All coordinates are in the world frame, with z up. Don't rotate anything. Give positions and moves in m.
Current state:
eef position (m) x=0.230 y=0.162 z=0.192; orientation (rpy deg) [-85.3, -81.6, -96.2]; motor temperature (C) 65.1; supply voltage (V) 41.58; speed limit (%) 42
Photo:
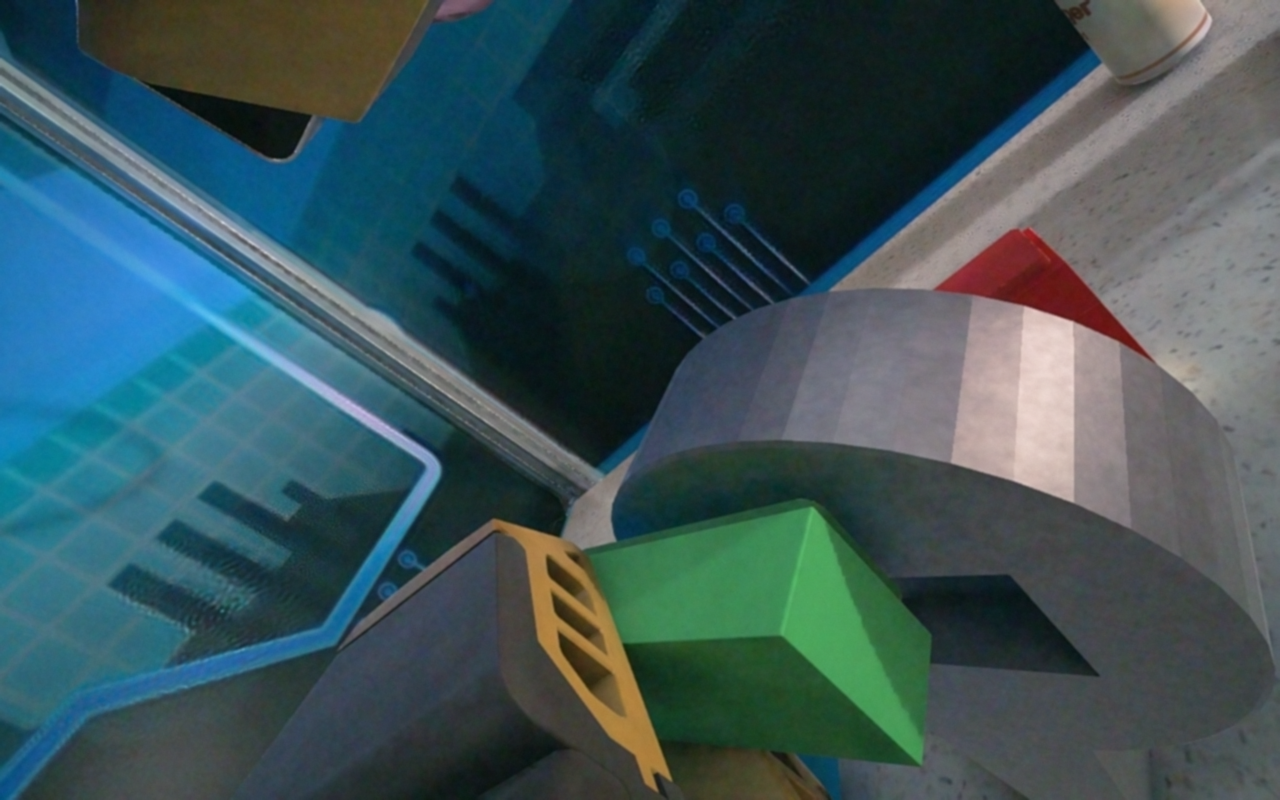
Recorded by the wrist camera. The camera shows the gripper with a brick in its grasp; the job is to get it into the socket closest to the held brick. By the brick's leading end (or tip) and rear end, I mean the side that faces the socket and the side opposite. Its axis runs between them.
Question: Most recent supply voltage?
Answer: 41.58 V
